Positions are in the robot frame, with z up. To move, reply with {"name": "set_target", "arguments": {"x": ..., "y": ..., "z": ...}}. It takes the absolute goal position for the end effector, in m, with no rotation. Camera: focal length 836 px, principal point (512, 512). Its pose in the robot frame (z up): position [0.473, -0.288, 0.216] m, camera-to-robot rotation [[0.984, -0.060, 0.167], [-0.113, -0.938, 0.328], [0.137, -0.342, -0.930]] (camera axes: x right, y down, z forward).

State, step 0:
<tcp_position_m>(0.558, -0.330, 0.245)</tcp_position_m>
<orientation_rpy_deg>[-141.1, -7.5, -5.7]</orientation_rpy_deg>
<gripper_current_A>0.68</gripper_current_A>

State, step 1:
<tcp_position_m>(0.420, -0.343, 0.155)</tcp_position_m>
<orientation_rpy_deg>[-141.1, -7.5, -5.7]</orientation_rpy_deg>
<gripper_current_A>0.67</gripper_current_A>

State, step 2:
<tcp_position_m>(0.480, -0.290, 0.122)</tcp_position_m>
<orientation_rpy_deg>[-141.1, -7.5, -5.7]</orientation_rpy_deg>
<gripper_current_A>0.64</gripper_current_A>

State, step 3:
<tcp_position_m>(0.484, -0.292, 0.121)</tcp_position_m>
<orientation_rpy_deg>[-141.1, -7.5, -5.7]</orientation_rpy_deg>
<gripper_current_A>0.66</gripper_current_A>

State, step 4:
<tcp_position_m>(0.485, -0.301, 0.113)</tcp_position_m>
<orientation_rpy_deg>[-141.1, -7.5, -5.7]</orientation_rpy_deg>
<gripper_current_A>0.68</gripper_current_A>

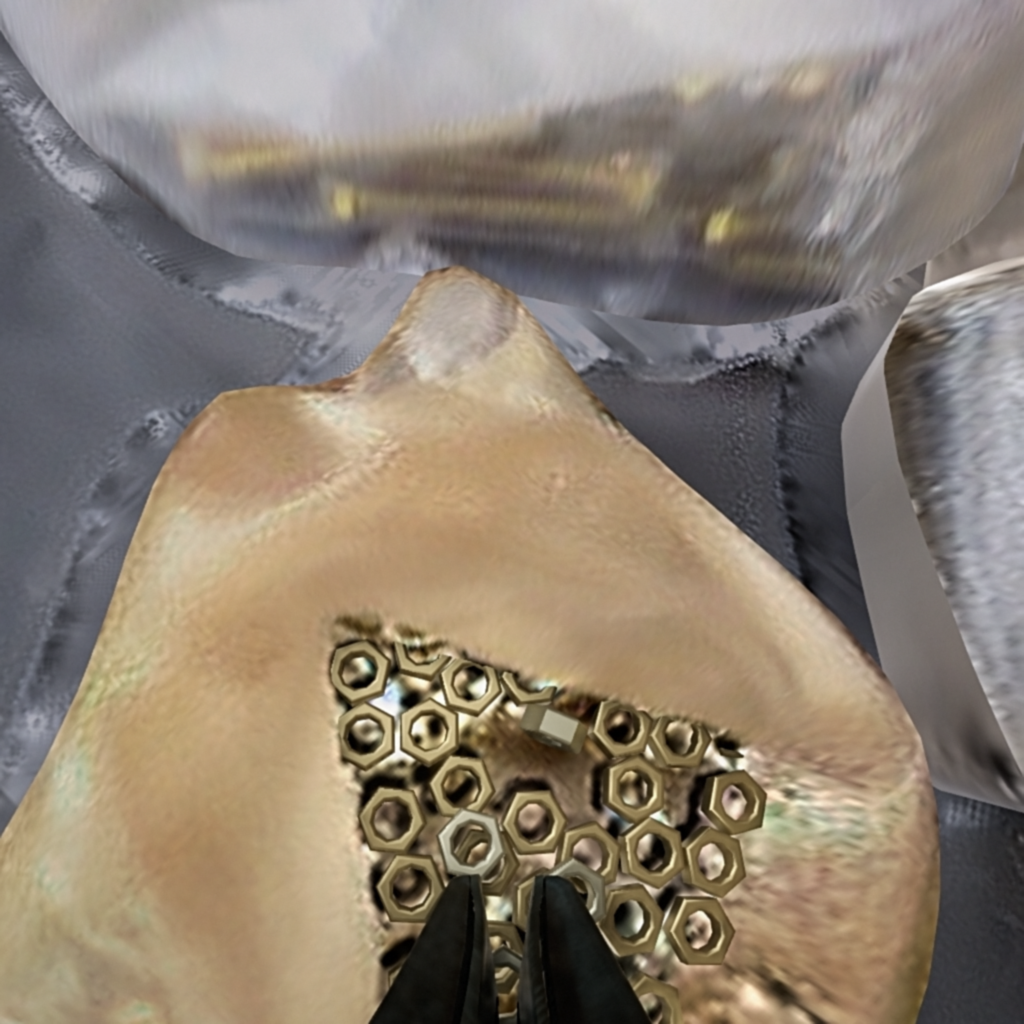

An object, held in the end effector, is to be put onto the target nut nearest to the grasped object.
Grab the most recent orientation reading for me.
[-141.1, -7.5, -5.7]

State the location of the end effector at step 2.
(0.480, -0.290, 0.122)

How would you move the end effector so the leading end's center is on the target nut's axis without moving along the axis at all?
{"name": "set_target", "arguments": {"x": 0.485, "y": -0.299, "z": 0.113}}
